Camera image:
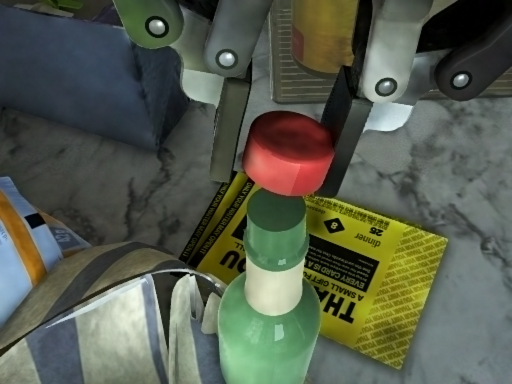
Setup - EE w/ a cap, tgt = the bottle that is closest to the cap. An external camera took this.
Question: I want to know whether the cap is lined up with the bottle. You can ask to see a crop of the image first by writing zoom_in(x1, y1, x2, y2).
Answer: zoom_in(160, 50, 370, 260)
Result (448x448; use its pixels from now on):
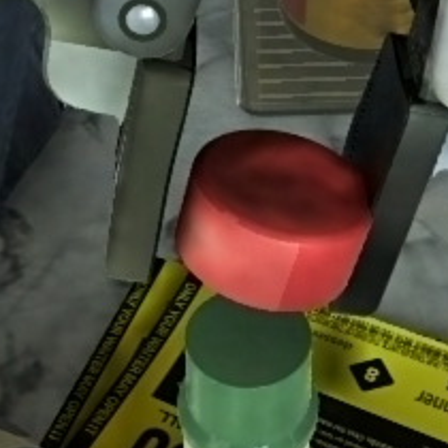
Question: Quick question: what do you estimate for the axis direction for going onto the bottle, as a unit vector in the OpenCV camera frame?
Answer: [0.04, 0.63, 0.77]
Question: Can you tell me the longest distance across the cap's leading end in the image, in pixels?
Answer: 181 px
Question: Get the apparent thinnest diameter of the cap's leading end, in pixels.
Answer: 109 px
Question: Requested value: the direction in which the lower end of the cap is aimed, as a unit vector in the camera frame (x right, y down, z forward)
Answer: [-0.21, 0.72, 0.67]
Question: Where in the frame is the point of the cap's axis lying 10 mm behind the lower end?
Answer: (280, 197)
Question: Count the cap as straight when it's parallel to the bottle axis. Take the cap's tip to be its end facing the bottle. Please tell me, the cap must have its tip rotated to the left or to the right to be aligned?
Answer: To the right.
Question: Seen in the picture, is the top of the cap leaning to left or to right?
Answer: right
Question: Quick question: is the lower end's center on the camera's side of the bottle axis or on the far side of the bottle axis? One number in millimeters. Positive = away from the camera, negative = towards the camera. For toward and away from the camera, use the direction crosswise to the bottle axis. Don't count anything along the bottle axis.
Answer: -2.9
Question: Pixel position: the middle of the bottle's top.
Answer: (248, 335)
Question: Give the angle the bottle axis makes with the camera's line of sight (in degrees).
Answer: 38°
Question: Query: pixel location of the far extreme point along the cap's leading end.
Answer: (259, 195)
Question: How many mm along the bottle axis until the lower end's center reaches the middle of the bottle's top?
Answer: 24.0 mm
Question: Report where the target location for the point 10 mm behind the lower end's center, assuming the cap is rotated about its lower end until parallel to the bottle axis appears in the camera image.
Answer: (263, 202)
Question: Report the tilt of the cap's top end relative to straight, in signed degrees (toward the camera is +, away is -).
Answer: -8°
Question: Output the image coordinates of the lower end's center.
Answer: (263, 250)
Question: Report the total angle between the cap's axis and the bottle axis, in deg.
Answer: 16°
